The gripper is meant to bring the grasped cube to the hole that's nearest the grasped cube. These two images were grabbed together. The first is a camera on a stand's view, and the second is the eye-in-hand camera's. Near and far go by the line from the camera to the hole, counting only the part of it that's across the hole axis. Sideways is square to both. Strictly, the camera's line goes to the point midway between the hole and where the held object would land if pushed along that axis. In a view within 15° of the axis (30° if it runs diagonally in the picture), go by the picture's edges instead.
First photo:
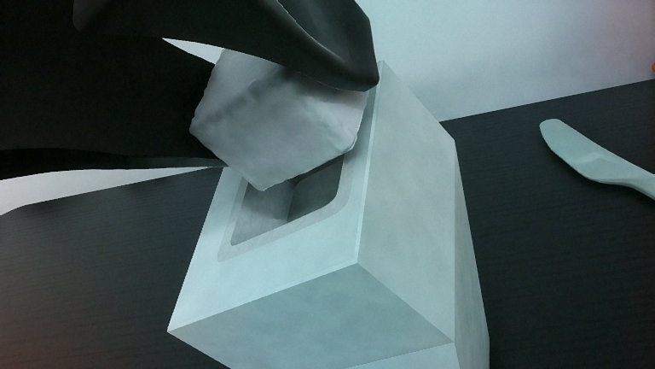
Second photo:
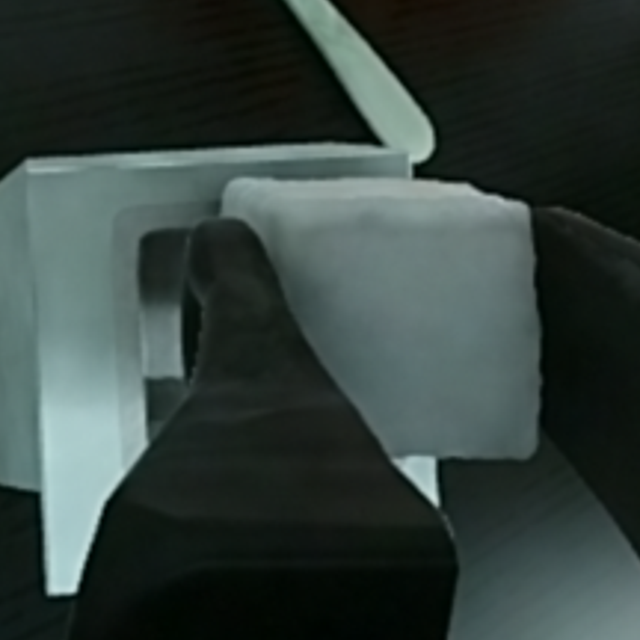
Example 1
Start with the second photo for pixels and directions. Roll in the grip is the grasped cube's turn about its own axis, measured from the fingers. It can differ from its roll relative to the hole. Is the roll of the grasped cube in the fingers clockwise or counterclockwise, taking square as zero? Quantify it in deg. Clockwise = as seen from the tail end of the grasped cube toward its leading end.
clockwise, 1 deg
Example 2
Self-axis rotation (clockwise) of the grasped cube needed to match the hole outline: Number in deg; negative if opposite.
-3
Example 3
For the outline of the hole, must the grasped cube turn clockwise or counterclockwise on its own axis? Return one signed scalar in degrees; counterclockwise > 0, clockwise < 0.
3
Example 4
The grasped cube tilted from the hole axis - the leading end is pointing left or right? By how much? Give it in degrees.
right, 1 deg
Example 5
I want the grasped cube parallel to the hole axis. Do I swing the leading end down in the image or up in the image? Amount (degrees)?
0 deg
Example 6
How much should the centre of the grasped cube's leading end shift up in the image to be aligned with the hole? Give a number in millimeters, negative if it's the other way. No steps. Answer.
-9
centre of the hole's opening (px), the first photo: [291, 172]
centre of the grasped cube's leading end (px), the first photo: [321, 128]
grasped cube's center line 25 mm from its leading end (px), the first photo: [251, 63]
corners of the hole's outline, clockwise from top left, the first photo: [257, 150], [354, 96], [336, 201], [227, 250]
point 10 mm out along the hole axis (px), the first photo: [264, 148]
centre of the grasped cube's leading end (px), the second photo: [325, 284]
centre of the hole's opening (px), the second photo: [258, 339]
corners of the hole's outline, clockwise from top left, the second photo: [134, 228], [366, 216], [384, 451], [147, 464]
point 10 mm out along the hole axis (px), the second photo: [277, 357]
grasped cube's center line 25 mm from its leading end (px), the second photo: [394, 322]
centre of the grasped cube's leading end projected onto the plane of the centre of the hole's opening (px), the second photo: [321, 281]
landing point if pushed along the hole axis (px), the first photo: [326, 133]
